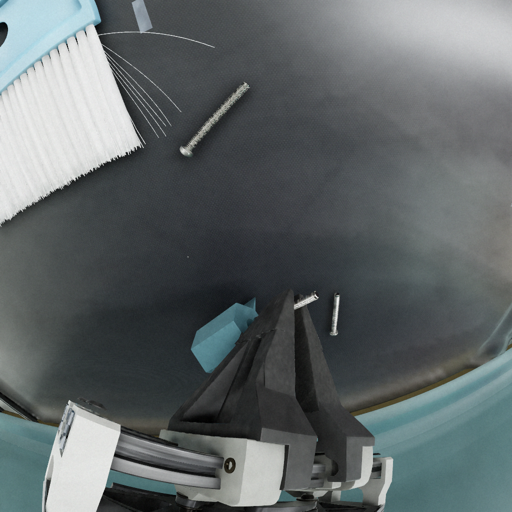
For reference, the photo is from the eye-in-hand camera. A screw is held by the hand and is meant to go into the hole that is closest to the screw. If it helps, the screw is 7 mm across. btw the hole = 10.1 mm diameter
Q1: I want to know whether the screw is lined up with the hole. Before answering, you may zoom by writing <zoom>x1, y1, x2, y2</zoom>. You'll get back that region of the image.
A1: <zoom>210, 280, 310, 380</zoom>
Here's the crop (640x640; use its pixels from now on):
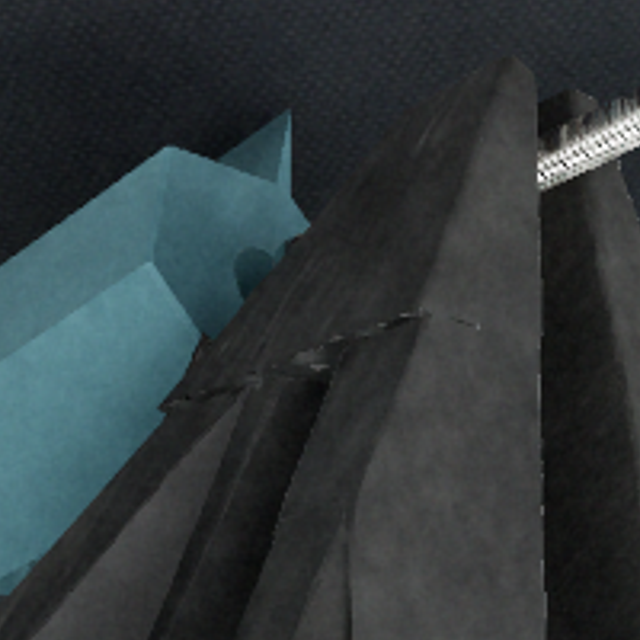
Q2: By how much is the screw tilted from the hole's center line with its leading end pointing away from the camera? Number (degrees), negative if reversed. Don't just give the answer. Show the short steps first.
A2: If it were straight, the screw would be seen about 62° from end-on
It's seen about 47° from end-on
Its rear end leans 62 - 47 = 15° toward the camera, so its leading end points away from the camera
=> +15
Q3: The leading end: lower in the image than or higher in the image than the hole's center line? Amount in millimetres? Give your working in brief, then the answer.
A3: Leading end at (294, 280), hole at (273, 296)
Gap along the axis ≈ 2.7 mm
Pushed straight in, it lands at (271, 294)
Its miss has a component of 2.5 px up in the image
Scale that way ≈ 11.33 px/mm
Offset = 2.5 / 11.33 = 0.2 mm
=> Higher, 0.2 mm
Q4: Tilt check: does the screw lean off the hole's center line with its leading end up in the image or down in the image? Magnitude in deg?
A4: Up, 6°
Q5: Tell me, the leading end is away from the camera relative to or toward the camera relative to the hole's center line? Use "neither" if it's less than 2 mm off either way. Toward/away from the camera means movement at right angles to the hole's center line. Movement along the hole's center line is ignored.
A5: neither
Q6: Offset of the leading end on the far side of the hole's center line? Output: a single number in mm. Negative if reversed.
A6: -0.2
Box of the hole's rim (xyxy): [234, 247, 312, 346]
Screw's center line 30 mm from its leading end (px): (555, 157)
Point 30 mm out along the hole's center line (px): (545, 114)
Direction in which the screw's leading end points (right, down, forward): [-0.66, 0.47, 0.59]
